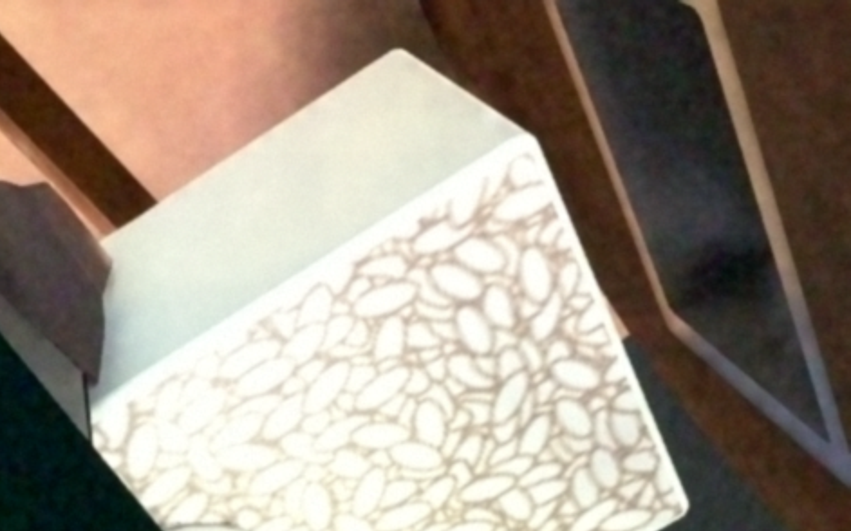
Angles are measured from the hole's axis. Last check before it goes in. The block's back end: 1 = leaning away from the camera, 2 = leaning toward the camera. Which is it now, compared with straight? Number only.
2
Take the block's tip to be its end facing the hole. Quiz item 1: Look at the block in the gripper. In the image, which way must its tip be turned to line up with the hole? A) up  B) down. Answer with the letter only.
B
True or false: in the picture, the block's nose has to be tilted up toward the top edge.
False
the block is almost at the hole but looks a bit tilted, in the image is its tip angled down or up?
its tip is angled up.
